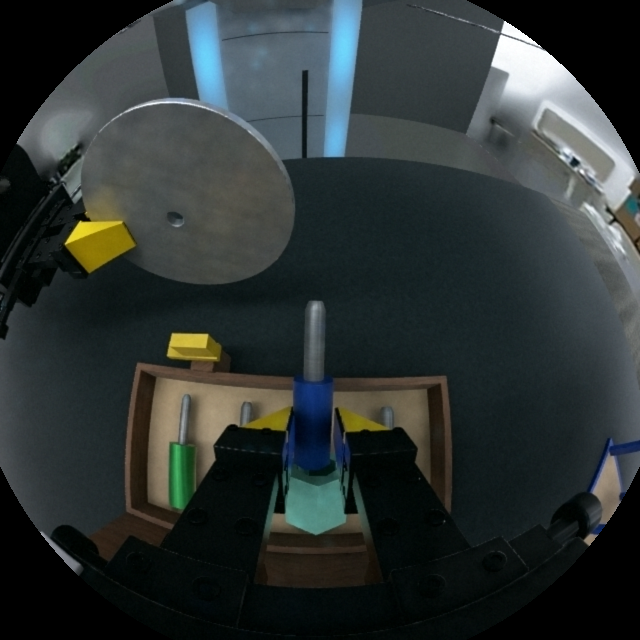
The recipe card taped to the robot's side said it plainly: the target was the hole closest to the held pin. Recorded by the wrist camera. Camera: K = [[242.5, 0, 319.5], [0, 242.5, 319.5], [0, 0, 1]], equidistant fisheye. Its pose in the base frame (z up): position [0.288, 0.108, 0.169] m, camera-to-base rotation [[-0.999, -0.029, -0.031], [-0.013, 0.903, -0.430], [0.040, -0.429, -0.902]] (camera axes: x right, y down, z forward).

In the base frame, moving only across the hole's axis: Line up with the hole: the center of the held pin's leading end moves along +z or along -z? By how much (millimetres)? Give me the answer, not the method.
+z, 0.6 mm
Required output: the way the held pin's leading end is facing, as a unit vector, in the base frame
[0.00, 0.89, -0.47]
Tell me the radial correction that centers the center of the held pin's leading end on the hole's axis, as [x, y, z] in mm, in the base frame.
[-2.8, 0.3, 0.6]
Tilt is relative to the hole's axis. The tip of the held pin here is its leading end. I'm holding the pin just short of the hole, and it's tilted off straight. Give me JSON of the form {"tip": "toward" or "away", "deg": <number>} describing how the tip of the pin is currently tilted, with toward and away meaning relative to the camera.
{"tip": "away", "deg": 3}
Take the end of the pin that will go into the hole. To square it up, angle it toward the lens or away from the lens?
Toward the lens
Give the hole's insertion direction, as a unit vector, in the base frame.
[0.00, 0.91, -0.42]
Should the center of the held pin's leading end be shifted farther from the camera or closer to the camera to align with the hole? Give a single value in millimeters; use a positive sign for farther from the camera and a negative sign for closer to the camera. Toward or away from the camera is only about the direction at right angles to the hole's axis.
-0.6
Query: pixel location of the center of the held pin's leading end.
[311, 460]
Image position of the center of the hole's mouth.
[317, 465]
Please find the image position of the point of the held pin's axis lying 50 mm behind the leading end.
[313, 368]
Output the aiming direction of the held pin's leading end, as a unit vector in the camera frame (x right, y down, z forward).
[-0.03, 1.00, 0.04]
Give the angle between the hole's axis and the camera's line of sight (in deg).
56°
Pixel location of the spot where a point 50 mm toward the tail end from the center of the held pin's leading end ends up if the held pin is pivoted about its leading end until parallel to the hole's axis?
[313, 366]
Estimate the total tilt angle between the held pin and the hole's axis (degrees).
3°
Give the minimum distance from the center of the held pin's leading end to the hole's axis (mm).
2.9 mm
